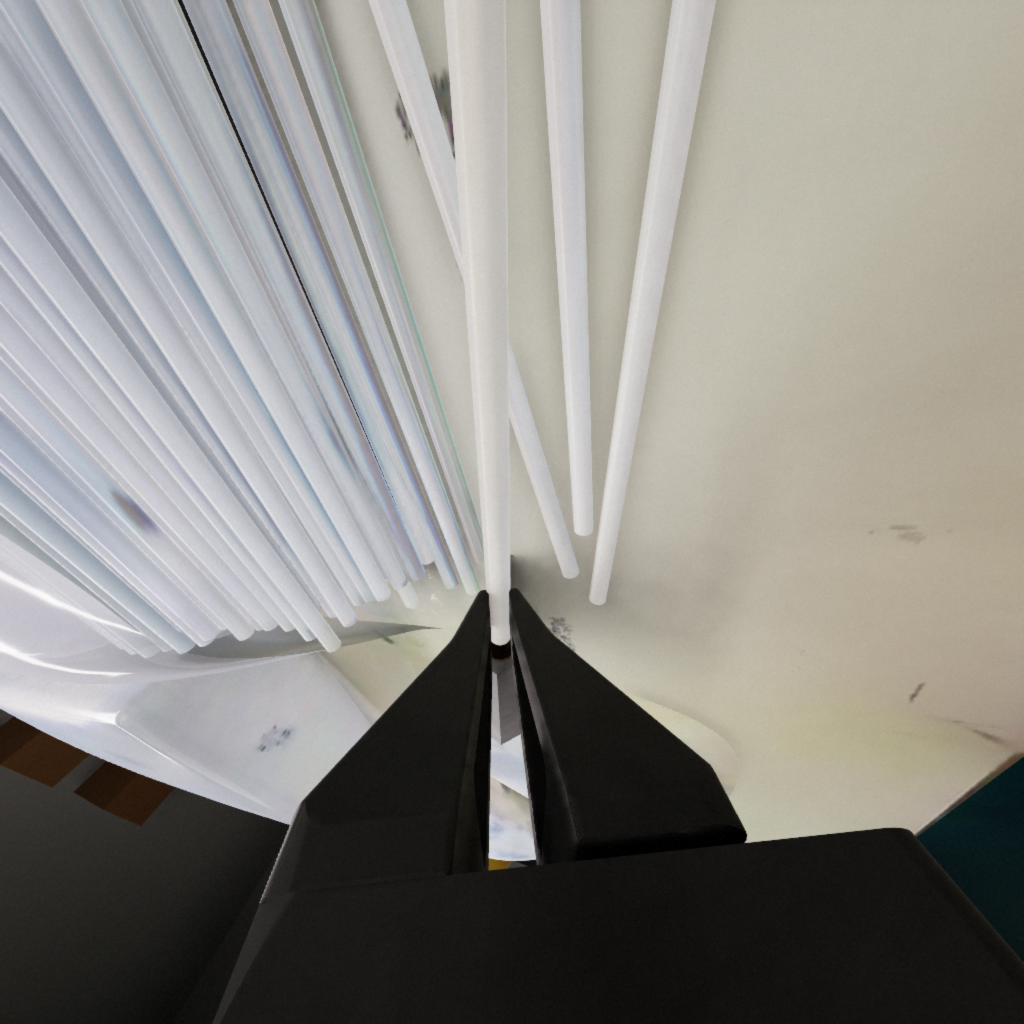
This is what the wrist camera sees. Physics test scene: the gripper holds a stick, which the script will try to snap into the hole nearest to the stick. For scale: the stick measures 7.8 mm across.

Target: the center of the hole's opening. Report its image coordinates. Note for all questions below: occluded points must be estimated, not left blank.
(500, 645)
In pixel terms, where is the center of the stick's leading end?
(500, 636)
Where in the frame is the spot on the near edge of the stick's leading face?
(500, 646)
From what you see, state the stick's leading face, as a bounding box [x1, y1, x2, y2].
[489, 627, 510, 645]
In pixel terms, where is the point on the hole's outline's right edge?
(515, 644)
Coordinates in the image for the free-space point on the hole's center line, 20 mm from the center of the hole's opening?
(498, 610)
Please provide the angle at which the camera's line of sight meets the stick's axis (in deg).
32.9
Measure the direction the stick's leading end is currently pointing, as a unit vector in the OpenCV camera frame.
[0.00, 0.80, 0.60]
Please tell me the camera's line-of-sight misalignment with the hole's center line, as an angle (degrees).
32.6
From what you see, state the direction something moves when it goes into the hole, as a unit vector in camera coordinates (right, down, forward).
[0.01, 0.81, 0.59]
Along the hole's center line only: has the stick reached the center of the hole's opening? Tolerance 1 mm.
No
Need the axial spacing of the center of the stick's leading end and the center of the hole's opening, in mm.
3.1
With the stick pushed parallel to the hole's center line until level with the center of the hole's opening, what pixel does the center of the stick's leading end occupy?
(500, 641)
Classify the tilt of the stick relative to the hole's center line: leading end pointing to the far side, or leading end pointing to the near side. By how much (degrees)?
1.0° to the far side
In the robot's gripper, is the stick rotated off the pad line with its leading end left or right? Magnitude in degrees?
0.0°
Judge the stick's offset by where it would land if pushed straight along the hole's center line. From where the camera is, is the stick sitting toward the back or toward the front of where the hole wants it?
back
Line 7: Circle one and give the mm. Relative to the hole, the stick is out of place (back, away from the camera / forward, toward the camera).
Back, away from the camera, 1.6 mm
